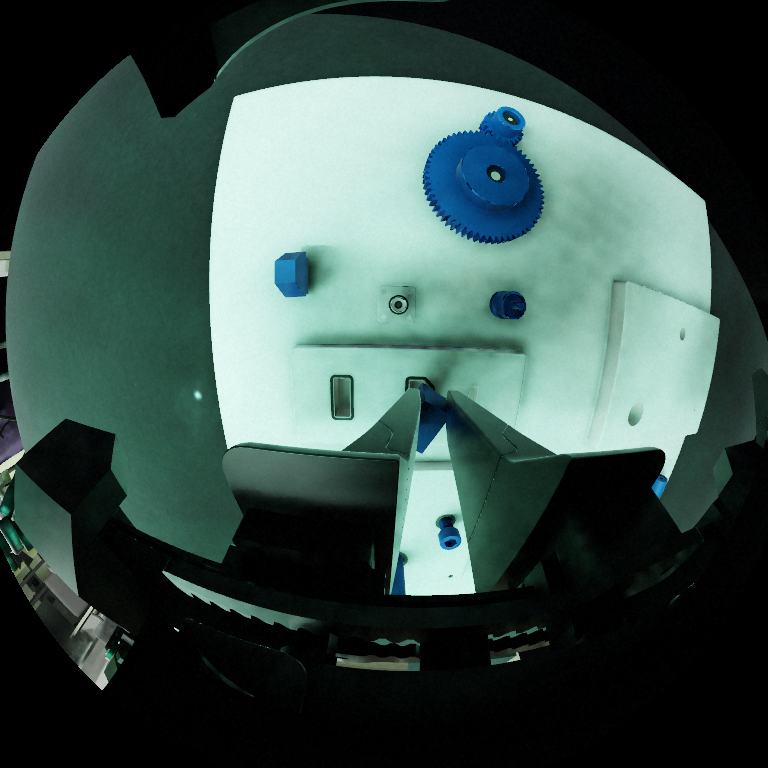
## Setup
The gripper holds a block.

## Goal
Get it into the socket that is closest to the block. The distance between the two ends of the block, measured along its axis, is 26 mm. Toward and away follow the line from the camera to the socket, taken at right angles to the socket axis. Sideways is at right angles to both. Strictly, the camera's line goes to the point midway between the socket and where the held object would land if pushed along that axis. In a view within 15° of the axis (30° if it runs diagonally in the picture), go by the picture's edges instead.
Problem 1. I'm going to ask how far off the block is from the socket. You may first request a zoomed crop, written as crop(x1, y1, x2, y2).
crop(360, 330, 460, 430)
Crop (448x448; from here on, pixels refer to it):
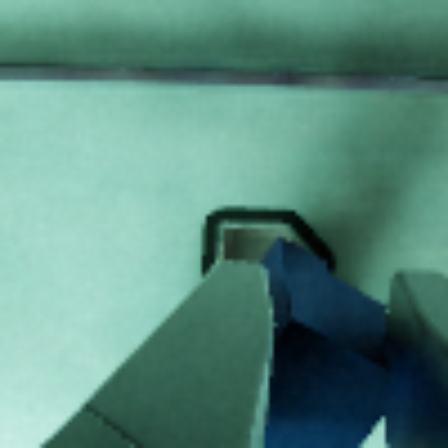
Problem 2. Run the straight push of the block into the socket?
No. Tilt the block's tail end 6 degrees to the right and 4 degrees nearer to the camera, pivoting on its leading end. Then guide it straight in.
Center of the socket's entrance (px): [265, 310]
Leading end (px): [268, 315]
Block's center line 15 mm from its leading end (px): [277, 382]
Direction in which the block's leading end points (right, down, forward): [0.06, -0.37, 0.93]
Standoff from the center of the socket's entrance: 2.9 mm
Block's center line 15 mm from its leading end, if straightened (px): [288, 368]
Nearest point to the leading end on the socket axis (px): [269, 320]
